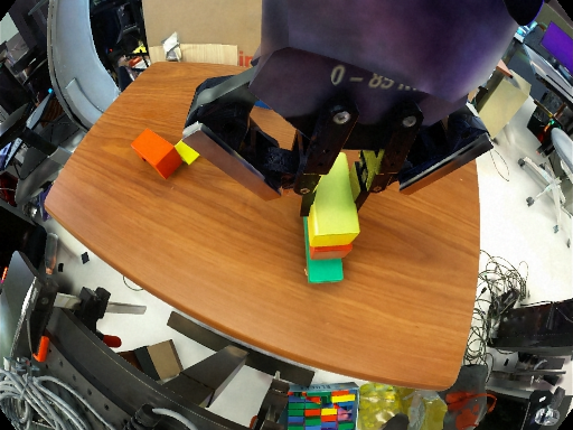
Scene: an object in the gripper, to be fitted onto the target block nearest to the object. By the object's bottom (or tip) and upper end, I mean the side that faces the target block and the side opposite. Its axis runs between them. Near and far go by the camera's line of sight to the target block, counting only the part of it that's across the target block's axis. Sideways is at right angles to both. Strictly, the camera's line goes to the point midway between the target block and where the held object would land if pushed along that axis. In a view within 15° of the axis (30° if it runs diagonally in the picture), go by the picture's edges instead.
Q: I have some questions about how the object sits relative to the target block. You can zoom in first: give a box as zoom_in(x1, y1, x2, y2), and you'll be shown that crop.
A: zoom_in(240, 140, 380, 280)
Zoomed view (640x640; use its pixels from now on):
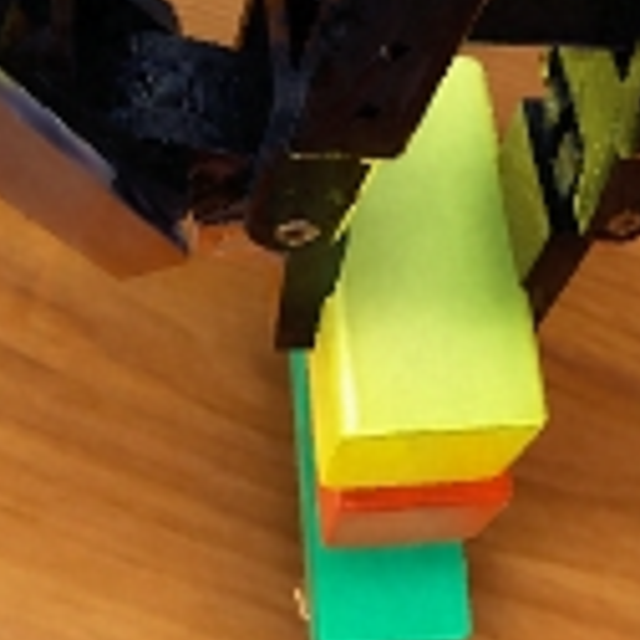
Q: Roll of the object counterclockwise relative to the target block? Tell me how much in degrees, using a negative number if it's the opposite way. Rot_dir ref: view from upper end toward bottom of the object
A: 0
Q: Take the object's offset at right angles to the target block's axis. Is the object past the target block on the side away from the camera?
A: Yes
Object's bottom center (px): (389, 309)
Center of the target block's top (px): (409, 330)
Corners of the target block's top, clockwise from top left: (309, 176), (467, 173), (516, 501), (338, 512)
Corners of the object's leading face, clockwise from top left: (288, 156), (448, 152), (498, 480), (317, 492)
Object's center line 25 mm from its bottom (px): (415, 238)
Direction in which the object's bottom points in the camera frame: [0.00, 0.38, 0.93]
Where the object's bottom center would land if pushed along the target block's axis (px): (388, 313)
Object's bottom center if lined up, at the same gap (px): (410, 326)
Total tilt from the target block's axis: 1°
